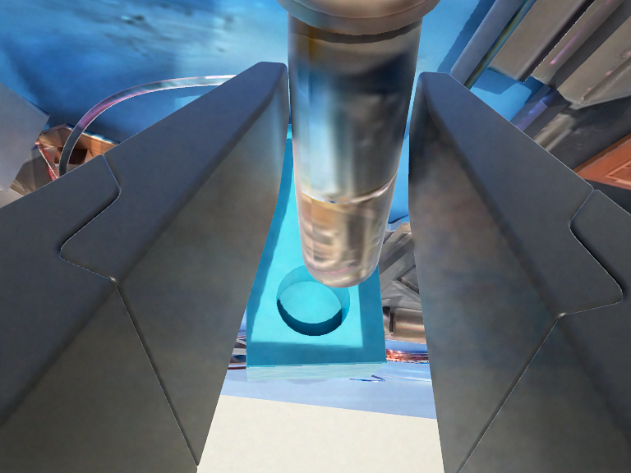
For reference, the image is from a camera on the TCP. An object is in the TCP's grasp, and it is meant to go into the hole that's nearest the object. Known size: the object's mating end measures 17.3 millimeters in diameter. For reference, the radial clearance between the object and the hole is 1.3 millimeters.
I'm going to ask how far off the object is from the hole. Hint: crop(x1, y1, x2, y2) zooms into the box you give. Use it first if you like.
crop(200, 70, 520, 390)
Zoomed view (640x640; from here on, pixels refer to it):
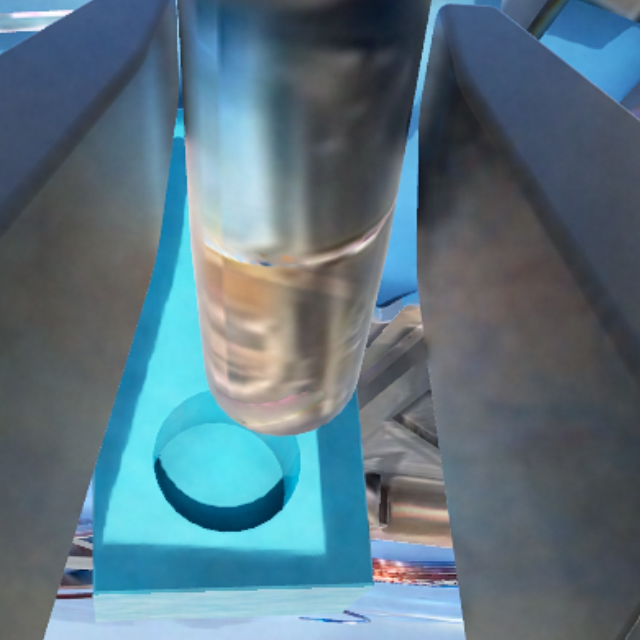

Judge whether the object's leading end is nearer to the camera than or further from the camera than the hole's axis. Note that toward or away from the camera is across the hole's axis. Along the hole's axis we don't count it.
further

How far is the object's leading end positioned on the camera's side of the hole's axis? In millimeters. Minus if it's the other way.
-3.4

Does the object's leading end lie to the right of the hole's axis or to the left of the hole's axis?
right

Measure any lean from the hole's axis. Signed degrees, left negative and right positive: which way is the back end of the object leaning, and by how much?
-7°

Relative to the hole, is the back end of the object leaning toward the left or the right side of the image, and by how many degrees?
Toward the left side, 7 degrees

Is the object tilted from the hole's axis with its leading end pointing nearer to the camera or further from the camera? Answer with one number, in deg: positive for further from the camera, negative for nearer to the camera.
-1

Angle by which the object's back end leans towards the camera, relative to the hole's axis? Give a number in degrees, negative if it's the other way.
-1
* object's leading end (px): (281, 368)
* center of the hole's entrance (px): (227, 458)
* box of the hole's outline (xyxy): [153, 388, 300, 532]
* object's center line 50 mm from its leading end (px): (297, 103)
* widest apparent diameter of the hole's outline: 148 px
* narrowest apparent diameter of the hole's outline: 142 px
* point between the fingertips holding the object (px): (326, 37)
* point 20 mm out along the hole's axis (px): (241, 414)
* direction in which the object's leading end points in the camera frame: [0.01, 0.42, 0.91]
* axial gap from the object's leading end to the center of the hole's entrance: 29.9 mm
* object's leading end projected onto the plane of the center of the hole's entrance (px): (253, 441)
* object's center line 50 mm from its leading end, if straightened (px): (369, 140)
